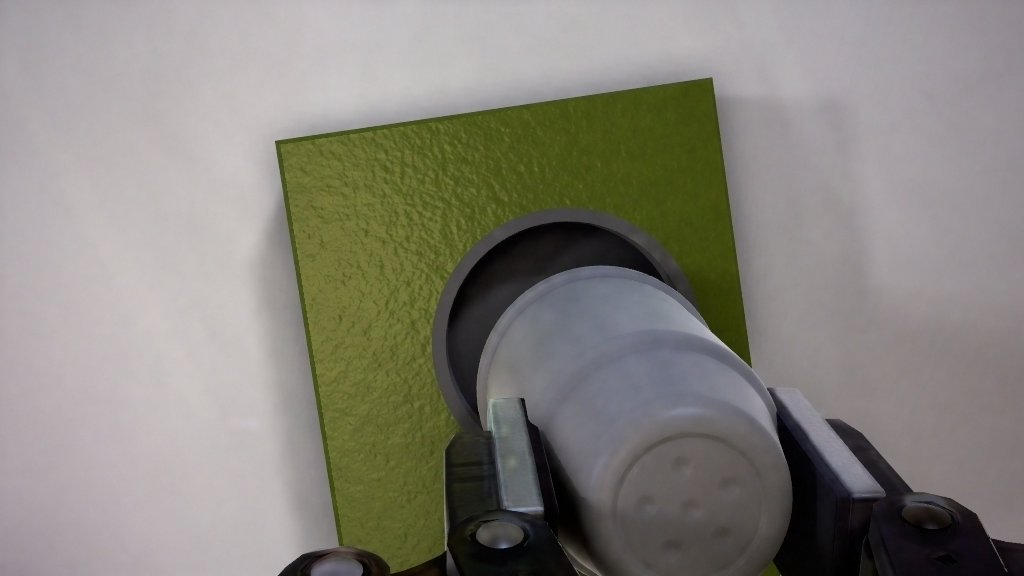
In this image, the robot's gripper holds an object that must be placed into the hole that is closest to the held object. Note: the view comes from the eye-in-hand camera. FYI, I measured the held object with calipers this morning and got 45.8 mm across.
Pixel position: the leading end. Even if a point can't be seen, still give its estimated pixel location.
[597, 385]
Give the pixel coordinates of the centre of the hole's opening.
[567, 343]
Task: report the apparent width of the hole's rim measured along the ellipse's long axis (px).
244 px
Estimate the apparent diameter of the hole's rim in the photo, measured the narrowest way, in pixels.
240 px
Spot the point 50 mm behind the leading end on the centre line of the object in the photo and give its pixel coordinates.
[654, 461]
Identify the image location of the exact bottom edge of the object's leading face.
[595, 503]
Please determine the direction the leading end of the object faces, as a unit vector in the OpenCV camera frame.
[-0.08, -0.13, 0.99]
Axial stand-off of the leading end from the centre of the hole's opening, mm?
Unclear when looking along the axis: roughly 0 to 21 mm. A look from the side would help.
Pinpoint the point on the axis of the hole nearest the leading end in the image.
[570, 347]
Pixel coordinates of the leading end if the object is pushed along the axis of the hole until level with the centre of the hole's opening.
[593, 380]
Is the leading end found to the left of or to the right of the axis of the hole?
Right
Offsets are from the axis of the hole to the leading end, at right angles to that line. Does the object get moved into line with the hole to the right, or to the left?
left
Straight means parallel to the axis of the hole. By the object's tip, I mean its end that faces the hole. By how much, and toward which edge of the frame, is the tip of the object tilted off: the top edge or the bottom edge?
5° toward the top edge
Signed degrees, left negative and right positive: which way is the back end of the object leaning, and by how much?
+3°
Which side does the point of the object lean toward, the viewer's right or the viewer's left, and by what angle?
The viewer's left, 3°
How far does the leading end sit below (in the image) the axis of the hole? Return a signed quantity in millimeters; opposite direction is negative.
7.3
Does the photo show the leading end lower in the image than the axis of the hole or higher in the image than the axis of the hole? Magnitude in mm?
Lower, 7.3 mm
